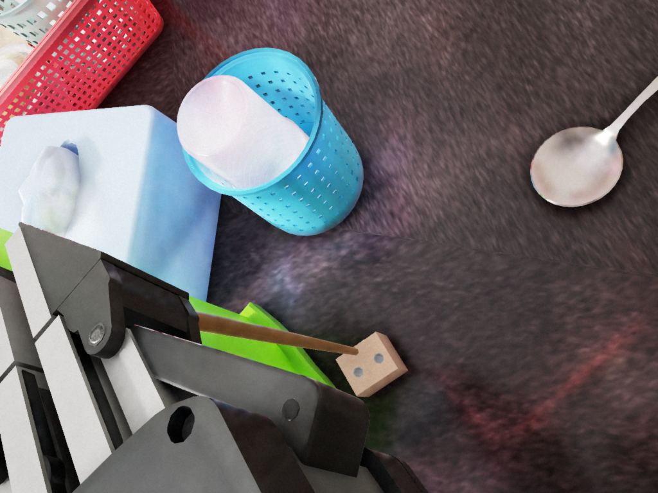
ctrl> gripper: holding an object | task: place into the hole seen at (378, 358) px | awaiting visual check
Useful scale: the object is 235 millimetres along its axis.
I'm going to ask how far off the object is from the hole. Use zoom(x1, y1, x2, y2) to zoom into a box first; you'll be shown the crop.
zoom(310, 290, 410, 390)
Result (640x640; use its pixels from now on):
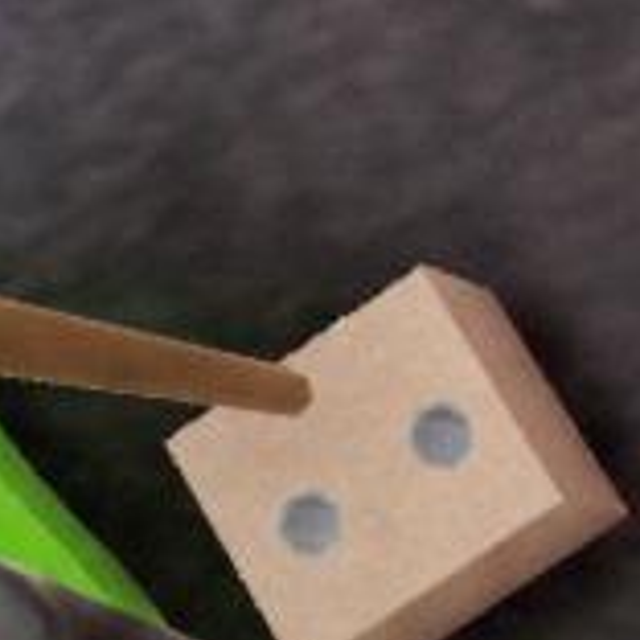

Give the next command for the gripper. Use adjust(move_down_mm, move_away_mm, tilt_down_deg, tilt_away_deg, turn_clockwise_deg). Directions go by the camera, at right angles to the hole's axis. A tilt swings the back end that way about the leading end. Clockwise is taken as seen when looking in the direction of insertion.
adjust(0.4, -8.4, -1, 0, 0)

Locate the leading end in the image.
[289, 393]

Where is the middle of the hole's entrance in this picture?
[440, 435]

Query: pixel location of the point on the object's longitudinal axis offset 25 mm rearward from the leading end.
[192, 374]

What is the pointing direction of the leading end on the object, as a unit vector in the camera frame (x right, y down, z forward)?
[0.37, 0.22, 0.90]

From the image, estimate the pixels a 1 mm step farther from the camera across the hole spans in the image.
10.0

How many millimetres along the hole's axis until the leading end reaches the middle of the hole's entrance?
21.1 mm

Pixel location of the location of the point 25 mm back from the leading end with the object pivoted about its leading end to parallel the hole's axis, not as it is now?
[194, 369]

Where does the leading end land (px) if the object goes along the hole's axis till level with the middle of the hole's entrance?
[360, 411]

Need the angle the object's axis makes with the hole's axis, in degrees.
1
